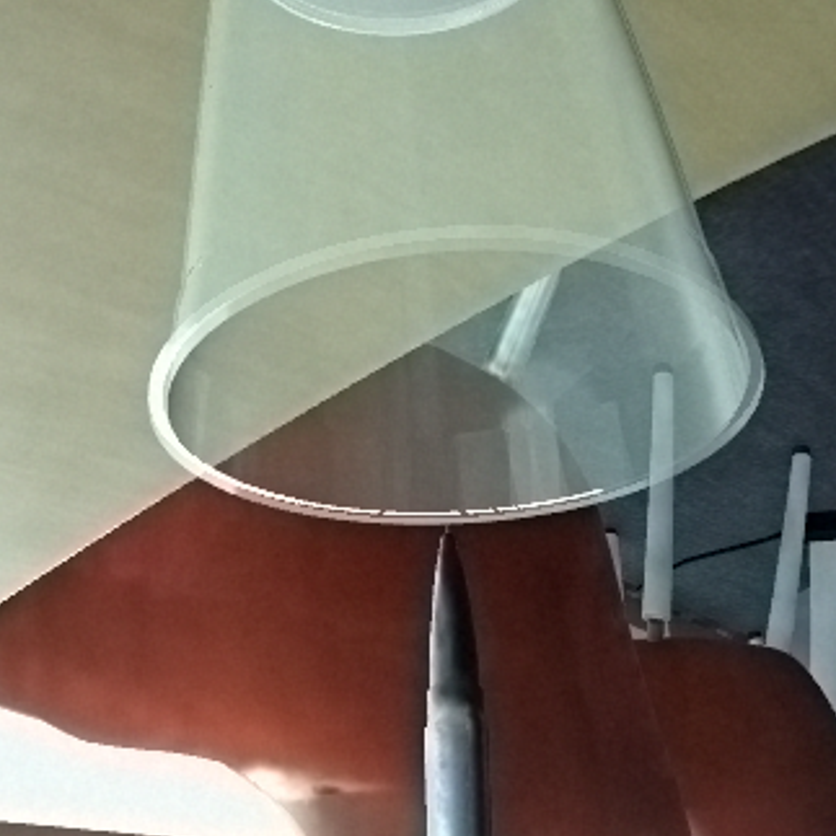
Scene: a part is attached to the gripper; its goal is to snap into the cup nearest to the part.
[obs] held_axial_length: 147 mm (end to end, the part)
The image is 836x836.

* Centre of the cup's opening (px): (459, 407)
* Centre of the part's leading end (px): (447, 526)
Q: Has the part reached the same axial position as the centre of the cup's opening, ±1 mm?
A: No
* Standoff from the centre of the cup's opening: 23 mm
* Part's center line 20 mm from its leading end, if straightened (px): (458, 655)
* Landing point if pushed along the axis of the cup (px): (433, 390)
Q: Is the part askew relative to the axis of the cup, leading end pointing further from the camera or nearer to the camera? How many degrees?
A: 2 degrees further
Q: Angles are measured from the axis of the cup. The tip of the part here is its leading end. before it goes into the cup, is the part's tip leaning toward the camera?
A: no
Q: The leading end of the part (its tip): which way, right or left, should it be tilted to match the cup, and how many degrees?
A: Left, 2°
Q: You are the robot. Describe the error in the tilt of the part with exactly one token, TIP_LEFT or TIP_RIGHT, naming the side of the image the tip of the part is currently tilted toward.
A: TIP_RIGHT
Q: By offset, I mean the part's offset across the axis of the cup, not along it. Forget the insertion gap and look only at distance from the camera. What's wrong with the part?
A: Too close to the camera.
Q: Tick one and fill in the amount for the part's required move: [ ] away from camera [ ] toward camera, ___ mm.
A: Away from camera, 6 mm
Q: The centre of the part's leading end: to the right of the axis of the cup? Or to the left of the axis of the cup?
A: Left
